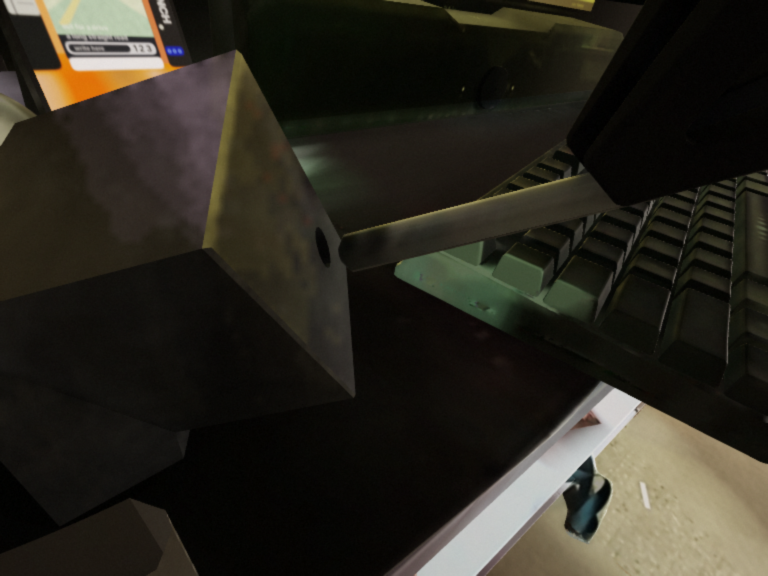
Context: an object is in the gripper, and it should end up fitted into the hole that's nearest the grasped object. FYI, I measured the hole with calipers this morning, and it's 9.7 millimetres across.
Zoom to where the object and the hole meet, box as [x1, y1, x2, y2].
[260, 160, 470, 370]
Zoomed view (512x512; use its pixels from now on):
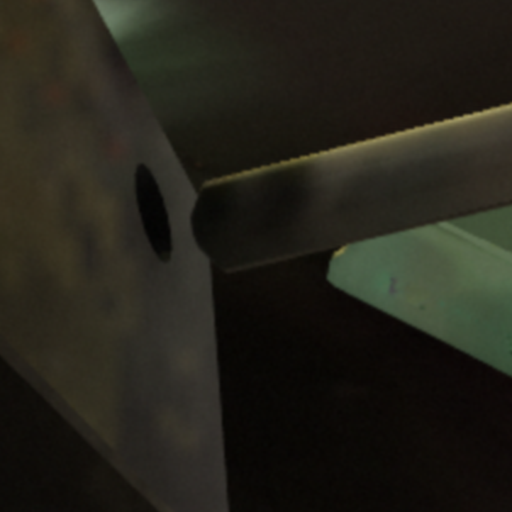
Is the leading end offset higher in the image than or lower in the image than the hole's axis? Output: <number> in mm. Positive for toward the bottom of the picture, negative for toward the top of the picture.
+2.8
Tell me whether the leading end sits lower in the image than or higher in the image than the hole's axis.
Lower
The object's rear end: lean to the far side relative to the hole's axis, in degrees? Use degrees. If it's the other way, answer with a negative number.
0
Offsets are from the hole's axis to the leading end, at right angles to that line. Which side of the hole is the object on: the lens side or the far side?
the far side
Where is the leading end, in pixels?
(197, 232)
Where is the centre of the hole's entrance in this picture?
(154, 213)
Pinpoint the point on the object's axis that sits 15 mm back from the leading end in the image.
(345, 195)
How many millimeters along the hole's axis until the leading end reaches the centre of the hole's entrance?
3.1 mm
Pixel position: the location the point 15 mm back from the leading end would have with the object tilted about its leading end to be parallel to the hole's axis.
(345, 195)
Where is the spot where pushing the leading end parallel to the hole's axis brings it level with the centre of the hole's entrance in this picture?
(167, 239)
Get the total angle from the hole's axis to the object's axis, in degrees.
0
